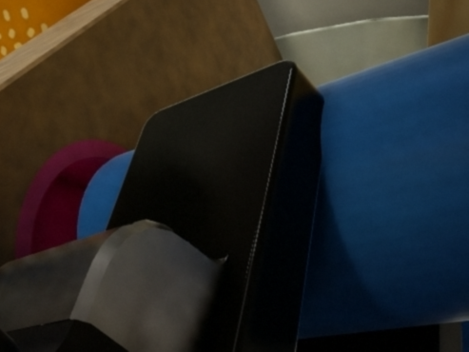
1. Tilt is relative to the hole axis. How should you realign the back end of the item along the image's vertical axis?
Tilt it down

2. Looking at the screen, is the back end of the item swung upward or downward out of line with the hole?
upward

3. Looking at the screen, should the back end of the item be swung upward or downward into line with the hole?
downward

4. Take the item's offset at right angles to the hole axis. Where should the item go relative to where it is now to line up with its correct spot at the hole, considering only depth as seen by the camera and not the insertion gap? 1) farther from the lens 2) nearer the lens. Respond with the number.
2

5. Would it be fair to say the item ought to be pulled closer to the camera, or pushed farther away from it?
pulled

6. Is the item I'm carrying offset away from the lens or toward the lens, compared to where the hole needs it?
It's offset away from the lens.

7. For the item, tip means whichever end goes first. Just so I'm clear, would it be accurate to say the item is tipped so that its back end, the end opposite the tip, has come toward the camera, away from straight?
Yes

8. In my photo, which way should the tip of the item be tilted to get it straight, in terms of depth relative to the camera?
Toward the camera
